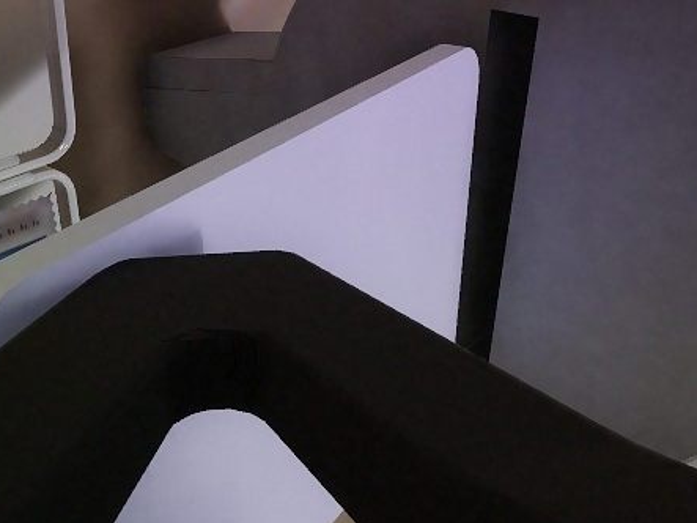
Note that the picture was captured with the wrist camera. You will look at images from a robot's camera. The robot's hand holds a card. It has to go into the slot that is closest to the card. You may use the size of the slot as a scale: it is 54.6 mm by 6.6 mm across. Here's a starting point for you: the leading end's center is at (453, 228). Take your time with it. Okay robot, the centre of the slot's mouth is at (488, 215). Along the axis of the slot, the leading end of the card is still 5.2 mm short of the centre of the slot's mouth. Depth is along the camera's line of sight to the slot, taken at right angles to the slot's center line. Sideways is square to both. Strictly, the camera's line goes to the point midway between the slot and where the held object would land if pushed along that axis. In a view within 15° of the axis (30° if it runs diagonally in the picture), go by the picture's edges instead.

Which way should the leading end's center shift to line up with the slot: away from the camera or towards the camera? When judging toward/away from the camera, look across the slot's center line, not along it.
Towards
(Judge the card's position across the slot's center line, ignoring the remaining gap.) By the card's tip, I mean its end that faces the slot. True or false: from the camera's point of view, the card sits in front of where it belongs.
False
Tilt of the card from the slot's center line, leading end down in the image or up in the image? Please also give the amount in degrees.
Up, 5 degrees
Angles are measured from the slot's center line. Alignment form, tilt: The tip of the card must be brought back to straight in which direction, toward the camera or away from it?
The tip must be brought back 5° toward the camera.
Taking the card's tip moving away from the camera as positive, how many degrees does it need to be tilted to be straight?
-5°
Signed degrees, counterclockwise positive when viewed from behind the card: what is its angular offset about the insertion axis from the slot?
+2
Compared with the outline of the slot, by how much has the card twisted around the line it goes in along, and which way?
Anticlockwise, 2°.
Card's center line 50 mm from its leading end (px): (229, 421)
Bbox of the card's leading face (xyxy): [431, 48, 481, 377]
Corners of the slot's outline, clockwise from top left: (490, 8), (539, 17), (485, 383), (448, 366)
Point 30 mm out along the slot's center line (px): (357, 300)
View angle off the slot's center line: 36 degrees
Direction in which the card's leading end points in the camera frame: [0.55, -0.43, 0.72]
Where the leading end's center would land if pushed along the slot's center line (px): (473, 216)
